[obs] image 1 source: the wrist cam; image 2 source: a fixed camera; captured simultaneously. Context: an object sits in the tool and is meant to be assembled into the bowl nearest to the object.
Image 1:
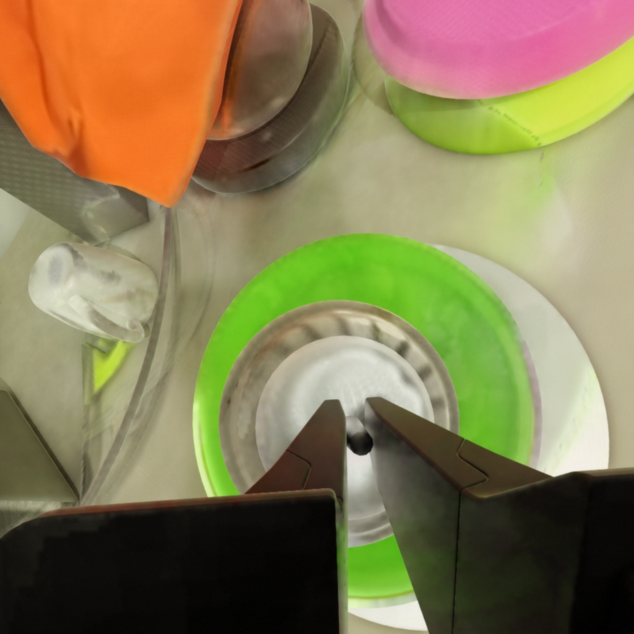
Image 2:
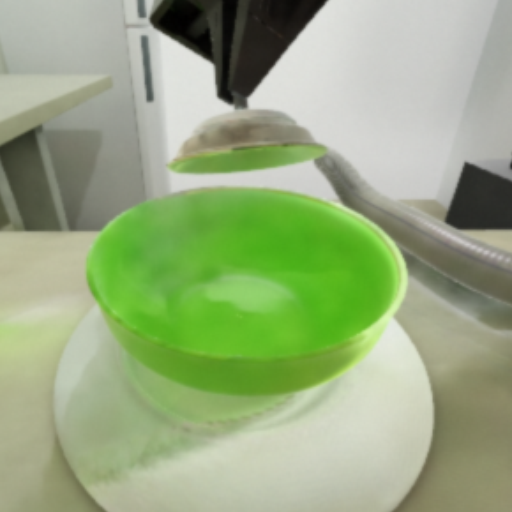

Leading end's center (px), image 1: [340, 418]
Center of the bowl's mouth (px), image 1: [337, 398]
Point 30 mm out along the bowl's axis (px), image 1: [310, 392]
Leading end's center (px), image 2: [246, 162]
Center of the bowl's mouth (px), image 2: [244, 243]
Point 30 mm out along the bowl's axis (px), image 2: [245, 190]
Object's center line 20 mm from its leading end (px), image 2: [242, 123]
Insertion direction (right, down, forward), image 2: [0.00, 0.87, 0.50]
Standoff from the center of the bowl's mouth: 38.1 mm
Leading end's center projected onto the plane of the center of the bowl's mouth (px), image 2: [243, 227]
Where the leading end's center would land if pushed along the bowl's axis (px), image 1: [370, 421]
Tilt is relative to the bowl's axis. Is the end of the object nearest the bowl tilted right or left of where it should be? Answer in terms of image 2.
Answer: right
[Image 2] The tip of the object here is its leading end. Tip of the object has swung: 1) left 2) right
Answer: 2
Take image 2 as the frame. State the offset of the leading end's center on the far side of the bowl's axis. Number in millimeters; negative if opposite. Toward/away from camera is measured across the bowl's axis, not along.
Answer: +17.7
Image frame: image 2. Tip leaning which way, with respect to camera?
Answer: Toward the camera.
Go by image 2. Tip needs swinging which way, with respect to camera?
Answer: Away from the camera.
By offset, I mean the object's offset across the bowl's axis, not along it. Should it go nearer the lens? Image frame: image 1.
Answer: No
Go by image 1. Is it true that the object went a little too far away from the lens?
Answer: No
